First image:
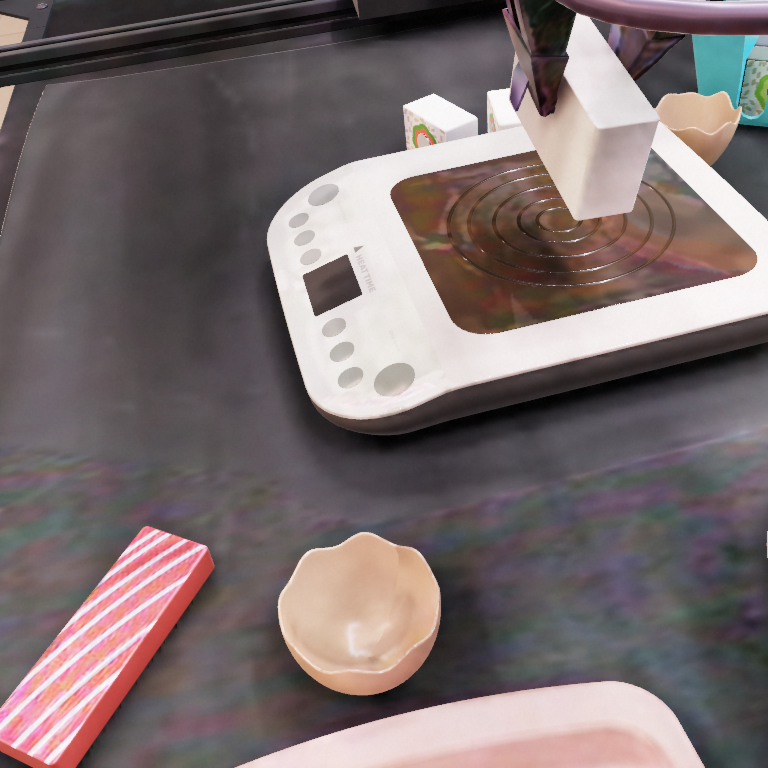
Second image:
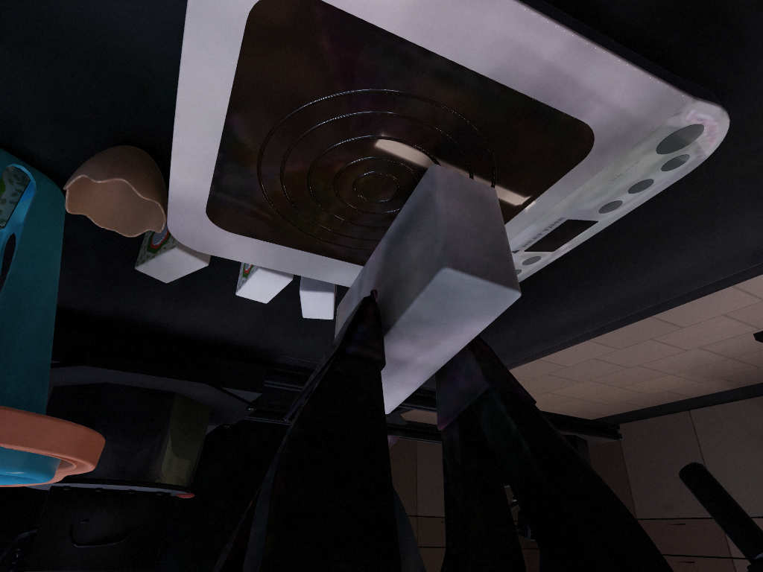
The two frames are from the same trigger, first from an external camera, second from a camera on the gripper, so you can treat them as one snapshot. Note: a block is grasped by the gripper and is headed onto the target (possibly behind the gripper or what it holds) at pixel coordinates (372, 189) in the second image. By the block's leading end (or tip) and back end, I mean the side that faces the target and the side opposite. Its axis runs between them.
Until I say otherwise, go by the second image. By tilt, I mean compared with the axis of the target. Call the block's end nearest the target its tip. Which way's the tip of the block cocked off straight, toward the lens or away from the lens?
Away
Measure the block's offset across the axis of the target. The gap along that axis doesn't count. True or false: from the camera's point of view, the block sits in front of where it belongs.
True
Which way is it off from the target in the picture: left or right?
Right
